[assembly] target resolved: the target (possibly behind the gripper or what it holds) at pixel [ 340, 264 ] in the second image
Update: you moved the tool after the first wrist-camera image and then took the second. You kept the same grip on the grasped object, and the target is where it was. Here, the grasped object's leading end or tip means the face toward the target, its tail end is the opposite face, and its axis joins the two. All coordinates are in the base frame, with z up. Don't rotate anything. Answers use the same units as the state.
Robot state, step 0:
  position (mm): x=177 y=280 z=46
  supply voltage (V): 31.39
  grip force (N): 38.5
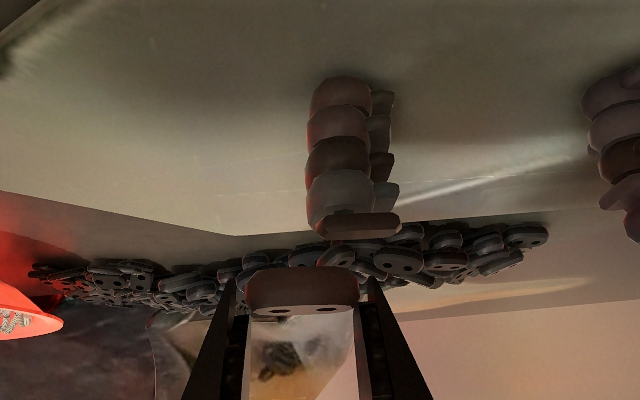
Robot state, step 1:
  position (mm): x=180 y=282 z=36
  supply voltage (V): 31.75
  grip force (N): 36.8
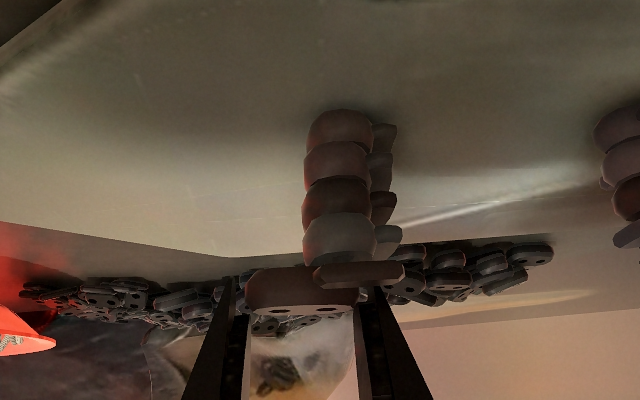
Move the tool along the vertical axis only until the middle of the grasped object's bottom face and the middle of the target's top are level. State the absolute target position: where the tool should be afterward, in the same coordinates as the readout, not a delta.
x=180 y=282 z=35
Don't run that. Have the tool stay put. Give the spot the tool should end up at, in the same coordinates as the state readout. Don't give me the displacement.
x=180 y=282 z=36
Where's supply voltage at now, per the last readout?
31.75 V
